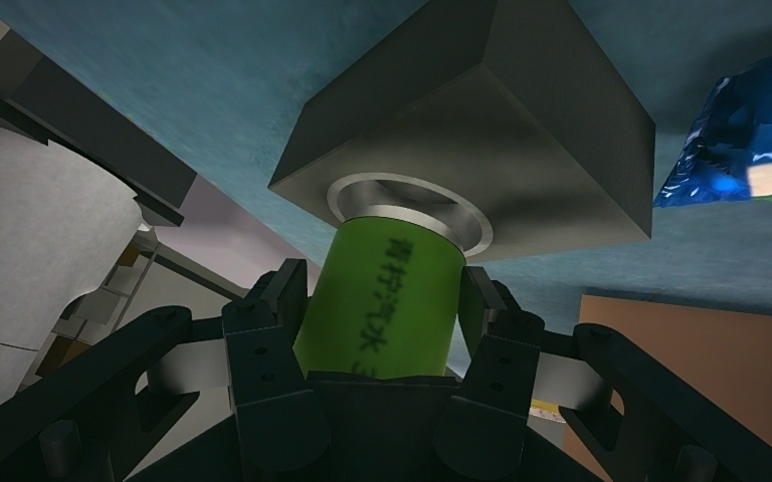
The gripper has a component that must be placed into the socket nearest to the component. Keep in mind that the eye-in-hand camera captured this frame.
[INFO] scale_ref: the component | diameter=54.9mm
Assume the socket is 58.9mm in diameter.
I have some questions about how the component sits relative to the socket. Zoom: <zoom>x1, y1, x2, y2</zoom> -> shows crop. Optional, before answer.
<zoom>310, 90, 670, 450</zoom>
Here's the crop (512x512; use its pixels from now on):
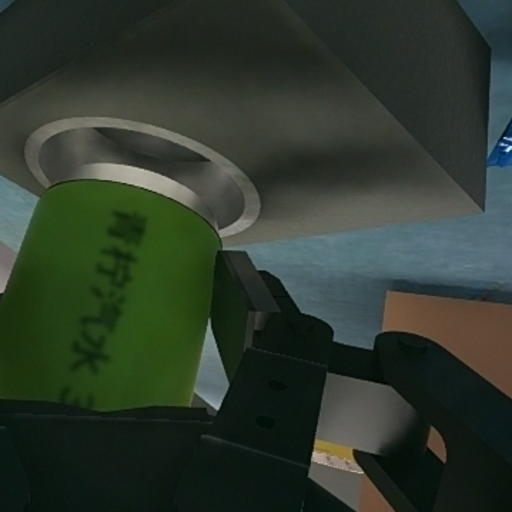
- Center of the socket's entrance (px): (138, 187)
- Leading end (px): (134, 209)
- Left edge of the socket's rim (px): (38, 158)
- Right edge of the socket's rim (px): (240, 216)
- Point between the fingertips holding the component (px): (104, 284)
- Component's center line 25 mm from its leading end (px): (112, 287)
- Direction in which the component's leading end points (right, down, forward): [0.27, -0.86, 0.43]
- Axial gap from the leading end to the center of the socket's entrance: 2.4 mm
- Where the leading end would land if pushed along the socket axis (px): (136, 202)
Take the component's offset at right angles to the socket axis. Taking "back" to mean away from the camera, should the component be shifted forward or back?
forward
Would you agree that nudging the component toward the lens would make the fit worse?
No
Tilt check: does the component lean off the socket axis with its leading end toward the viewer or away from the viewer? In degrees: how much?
3° away
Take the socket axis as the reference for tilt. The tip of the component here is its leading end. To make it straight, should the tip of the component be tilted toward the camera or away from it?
The tip should be tilted 3° toward the camera.
